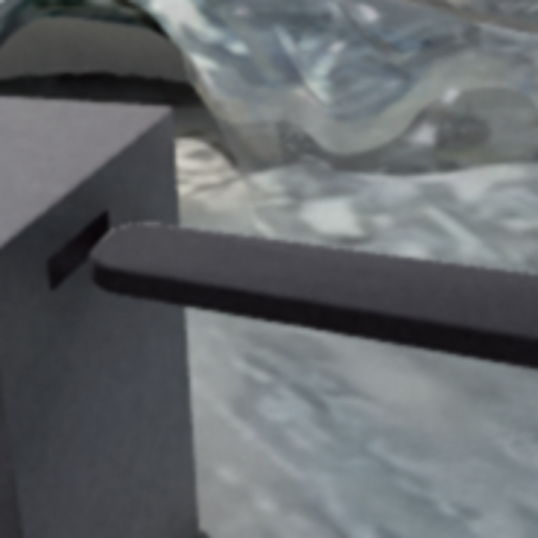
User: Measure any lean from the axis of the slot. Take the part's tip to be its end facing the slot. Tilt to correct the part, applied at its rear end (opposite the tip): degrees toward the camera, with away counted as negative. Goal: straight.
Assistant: 5°
